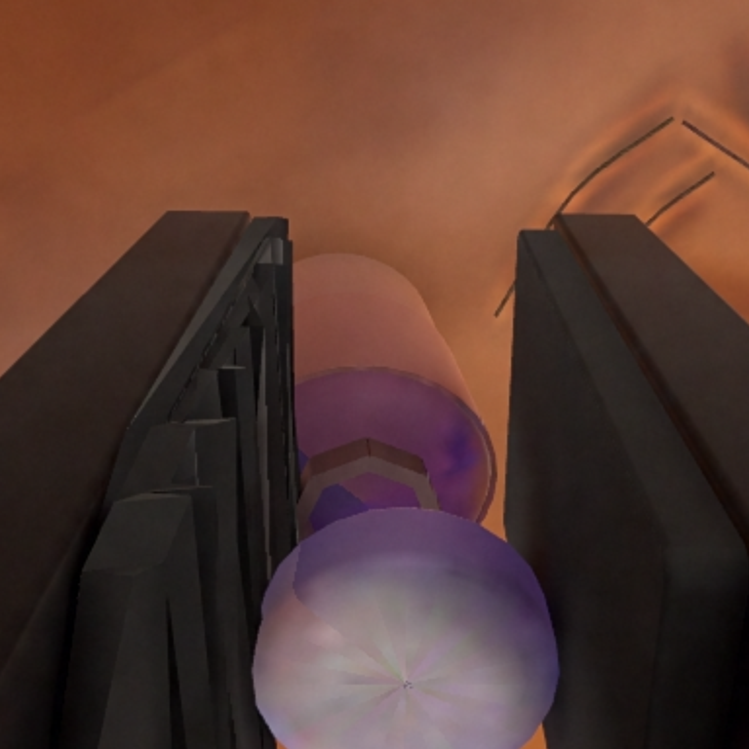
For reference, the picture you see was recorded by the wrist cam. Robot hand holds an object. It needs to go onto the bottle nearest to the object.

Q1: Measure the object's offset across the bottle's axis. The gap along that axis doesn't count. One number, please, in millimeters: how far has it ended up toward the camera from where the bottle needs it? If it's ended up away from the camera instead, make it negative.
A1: +5.5 mm
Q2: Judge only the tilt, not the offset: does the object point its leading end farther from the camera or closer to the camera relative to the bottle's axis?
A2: Farther
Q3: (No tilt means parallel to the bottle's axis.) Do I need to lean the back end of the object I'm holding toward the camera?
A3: No.
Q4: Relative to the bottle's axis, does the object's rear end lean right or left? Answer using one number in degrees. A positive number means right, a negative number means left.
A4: -5
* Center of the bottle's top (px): [367, 528]
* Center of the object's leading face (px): [405, 614]
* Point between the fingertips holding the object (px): [402, 384]
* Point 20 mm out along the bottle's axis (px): [387, 679]
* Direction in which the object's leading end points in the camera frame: [-0.04, -0.28, 0.96]
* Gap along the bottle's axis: 0.0210 m
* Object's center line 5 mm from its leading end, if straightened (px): [413, 664]
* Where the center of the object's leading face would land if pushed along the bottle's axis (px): [379, 467]
